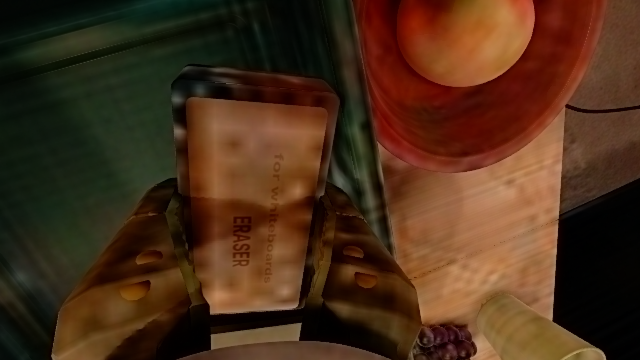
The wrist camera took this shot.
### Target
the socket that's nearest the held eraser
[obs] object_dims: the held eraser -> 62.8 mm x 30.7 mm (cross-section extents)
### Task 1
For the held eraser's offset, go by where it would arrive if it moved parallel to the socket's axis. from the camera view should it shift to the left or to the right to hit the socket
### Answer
to the right

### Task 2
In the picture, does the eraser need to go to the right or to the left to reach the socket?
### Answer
It needs to go to the right.

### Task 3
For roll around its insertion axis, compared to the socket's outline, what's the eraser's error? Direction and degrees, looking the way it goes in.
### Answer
Clockwise 3°

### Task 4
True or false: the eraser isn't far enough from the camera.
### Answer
True

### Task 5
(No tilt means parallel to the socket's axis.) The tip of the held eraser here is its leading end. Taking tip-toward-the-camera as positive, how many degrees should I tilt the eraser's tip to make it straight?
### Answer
-8 degrees

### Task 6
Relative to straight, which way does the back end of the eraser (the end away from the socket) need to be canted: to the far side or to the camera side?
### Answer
Camera side

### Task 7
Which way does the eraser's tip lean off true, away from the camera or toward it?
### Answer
Toward
